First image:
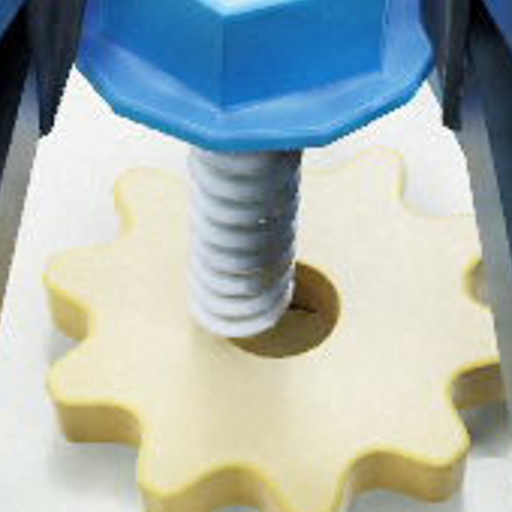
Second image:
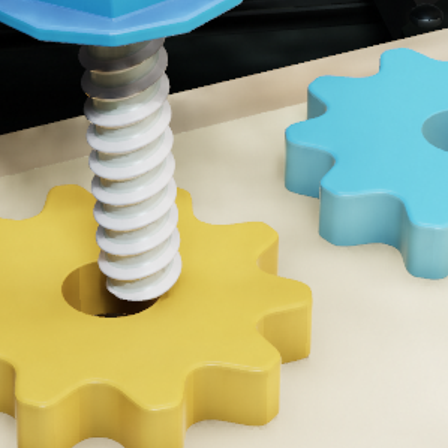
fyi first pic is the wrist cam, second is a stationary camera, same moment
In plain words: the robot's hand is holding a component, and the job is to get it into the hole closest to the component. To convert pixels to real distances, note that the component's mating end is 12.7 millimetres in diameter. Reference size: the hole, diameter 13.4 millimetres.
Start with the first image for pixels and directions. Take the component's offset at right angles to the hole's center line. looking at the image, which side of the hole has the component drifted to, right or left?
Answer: left
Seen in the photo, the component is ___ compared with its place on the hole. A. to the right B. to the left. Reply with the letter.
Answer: B
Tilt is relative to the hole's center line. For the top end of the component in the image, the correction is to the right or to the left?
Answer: left
